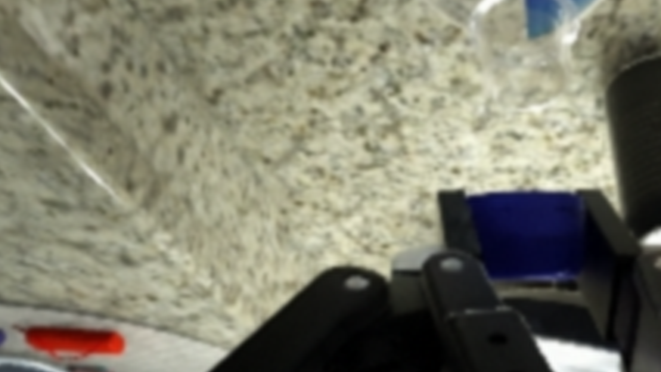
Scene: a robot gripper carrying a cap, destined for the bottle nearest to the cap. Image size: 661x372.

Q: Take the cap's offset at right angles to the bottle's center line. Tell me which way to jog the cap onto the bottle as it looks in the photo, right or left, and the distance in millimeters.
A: Right, 3 millimeters
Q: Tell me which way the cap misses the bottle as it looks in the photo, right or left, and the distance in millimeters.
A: Left, 3 millimeters
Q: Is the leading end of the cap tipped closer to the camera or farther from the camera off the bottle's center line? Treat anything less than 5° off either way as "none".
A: Closer
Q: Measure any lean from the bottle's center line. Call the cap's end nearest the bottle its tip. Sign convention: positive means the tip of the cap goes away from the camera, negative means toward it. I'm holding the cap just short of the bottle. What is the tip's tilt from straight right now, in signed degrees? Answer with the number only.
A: -26
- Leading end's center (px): [521, 198]
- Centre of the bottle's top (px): [526, 81]
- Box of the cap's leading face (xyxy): [461, 190, 583, 205]
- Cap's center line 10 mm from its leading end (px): [522, 238]
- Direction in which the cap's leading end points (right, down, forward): [0.00, -0.99, 0.12]
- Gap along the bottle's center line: 38 mm
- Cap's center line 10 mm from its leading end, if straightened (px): [523, 233]
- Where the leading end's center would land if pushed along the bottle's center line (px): [514, 86]
